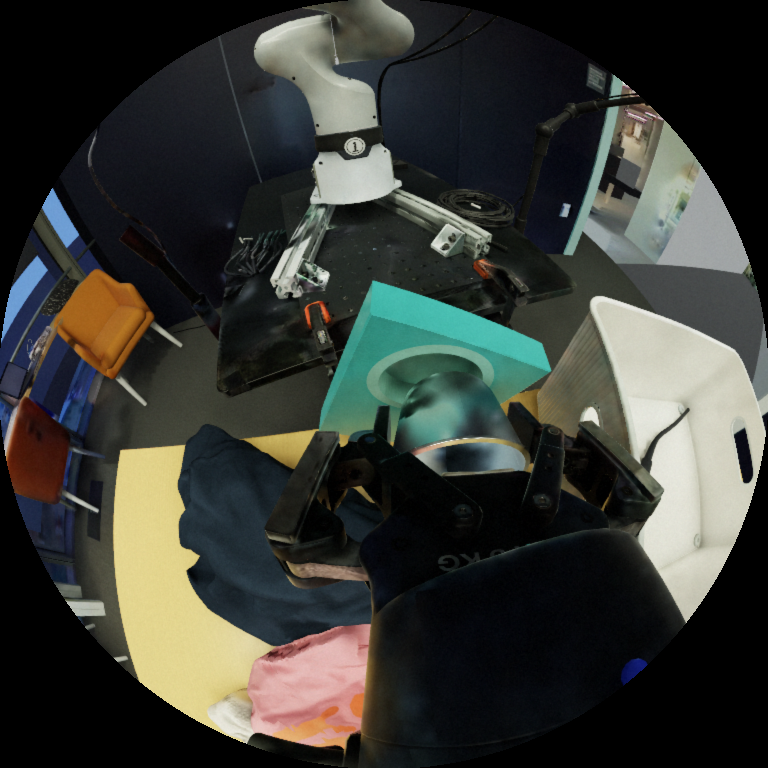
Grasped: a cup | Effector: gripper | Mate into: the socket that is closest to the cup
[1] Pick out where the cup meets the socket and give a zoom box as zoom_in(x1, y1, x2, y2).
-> zoom_in(330, 300, 540, 510)
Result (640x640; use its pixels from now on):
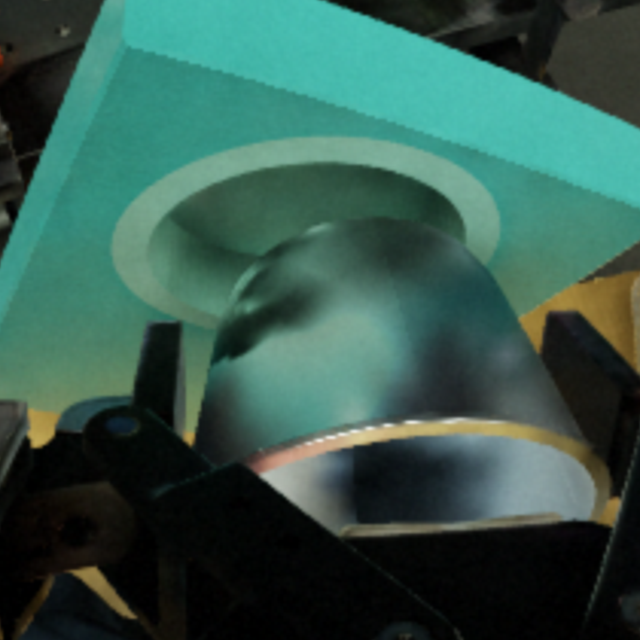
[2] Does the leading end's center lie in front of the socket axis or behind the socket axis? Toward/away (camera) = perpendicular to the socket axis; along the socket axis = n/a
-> Behind
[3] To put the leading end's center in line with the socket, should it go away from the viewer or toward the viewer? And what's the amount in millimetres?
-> Toward, 11.8 mm
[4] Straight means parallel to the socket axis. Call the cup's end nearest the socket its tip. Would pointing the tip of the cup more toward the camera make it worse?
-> No
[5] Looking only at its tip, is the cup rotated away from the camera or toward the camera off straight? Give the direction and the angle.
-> Away from the camera, 15°
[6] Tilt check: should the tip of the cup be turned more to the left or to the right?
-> right
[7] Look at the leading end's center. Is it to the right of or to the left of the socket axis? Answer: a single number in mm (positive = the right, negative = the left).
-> 9.7
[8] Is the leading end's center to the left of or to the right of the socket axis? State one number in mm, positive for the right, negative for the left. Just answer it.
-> 9.7
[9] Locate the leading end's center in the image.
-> [357, 309]
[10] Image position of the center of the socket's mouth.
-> [307, 257]
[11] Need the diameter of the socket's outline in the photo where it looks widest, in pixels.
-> 319 px
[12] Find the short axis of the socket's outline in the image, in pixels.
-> 161 px
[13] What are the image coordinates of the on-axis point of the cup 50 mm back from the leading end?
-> [387, 517]
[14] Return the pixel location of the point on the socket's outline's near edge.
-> [293, 163]
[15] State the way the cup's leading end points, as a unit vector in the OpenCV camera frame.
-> [0.03, -0.70, 0.71]
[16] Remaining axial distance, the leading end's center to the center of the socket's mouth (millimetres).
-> 7.4 mm
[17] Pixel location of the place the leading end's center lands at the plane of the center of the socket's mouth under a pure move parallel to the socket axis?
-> [354, 279]
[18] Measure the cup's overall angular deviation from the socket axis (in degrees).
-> 16°
